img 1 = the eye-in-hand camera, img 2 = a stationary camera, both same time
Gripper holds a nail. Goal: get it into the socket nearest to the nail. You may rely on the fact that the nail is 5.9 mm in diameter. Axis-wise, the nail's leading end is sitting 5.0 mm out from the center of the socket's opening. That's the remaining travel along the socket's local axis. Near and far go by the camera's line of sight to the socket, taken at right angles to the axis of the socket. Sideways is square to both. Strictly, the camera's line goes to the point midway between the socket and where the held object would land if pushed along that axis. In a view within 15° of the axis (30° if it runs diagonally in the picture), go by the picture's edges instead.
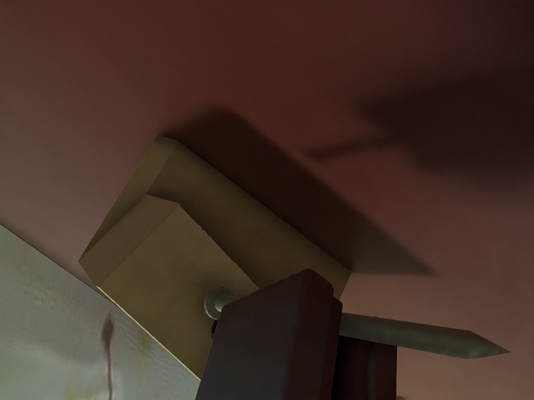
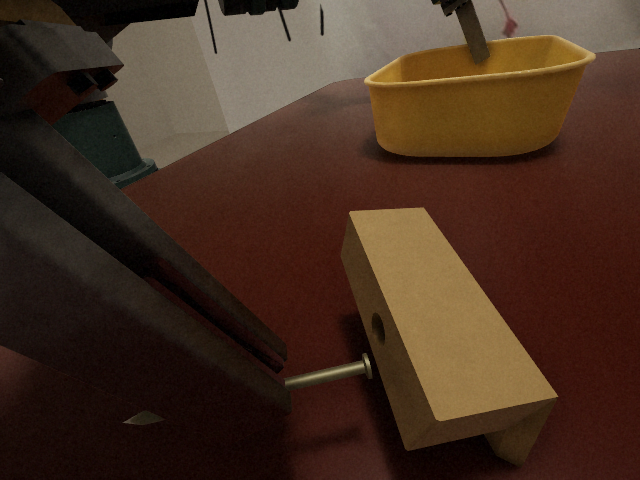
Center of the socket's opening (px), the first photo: (233, 329)
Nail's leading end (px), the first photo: (218, 302)
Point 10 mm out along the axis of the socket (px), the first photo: (253, 344)
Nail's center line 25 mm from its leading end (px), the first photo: (298, 316)
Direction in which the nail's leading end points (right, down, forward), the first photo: [-0.54, 0.07, 0.84]
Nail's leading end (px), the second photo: (368, 365)
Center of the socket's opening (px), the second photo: (377, 329)
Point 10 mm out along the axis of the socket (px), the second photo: (341, 334)
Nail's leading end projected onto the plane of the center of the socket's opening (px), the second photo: (387, 362)
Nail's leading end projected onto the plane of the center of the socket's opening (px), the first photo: (209, 296)
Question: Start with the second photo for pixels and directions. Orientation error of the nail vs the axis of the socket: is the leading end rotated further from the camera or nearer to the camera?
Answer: Nearer
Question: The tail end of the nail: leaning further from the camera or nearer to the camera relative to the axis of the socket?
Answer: Further
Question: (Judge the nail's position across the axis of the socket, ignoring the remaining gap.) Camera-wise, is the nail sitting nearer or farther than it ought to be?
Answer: nearer
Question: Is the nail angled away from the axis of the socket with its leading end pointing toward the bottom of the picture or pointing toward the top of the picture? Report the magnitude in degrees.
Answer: Up, 4 degrees
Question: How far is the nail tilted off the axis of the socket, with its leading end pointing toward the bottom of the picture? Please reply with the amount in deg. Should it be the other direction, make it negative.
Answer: -4
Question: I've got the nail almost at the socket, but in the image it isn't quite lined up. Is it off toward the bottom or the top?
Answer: bottom
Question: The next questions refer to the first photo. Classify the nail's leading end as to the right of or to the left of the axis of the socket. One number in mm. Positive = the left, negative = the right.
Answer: 5
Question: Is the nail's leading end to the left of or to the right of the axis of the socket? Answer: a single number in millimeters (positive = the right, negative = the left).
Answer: -5
